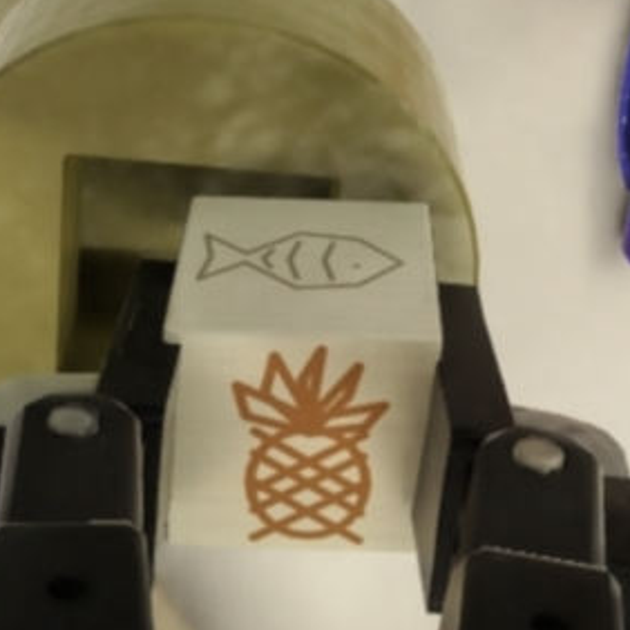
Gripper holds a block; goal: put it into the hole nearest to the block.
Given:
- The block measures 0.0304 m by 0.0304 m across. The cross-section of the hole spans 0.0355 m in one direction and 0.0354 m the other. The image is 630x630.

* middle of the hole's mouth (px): (194, 284)
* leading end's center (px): (307, 299)
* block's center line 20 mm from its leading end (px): (303, 389)
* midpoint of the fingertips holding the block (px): (303, 339)
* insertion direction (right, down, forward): [-0.04, -0.43, 0.90]
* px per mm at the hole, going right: 7.6
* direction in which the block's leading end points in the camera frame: [-0.02, -0.43, 0.90]
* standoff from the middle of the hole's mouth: 3.1 mm
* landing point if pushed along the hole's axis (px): (307, 286)
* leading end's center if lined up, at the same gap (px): (192, 296)

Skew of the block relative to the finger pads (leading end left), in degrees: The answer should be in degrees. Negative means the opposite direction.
0

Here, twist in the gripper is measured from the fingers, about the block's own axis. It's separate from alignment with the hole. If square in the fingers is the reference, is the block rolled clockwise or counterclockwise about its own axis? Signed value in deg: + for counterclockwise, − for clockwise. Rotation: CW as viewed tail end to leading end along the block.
5

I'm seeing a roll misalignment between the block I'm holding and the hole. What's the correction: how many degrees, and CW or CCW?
4° CW

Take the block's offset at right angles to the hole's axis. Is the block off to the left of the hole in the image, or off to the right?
It's off to the right.

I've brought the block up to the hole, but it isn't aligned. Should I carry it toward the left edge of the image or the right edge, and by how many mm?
The left edge, 15.0 mm
